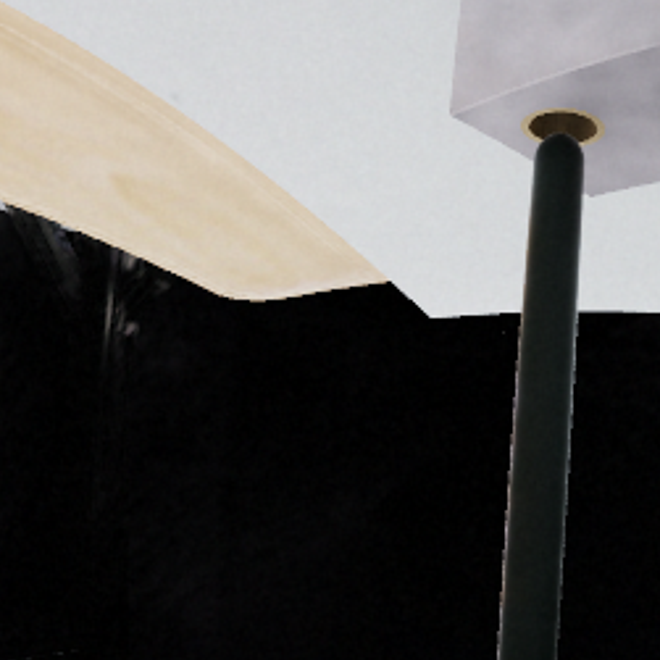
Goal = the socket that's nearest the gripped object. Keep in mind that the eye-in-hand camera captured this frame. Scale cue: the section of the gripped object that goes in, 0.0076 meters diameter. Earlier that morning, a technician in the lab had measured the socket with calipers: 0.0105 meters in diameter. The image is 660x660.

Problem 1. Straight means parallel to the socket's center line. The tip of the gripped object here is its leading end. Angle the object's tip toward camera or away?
toward

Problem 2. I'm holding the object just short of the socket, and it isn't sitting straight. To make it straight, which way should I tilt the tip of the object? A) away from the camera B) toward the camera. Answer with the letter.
B

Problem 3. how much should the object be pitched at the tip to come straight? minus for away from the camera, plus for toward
+12°

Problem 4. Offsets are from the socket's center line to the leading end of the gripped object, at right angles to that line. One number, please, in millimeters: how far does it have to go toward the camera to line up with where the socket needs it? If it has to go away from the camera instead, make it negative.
-2.1 mm

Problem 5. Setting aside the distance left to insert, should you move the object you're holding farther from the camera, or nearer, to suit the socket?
Farther
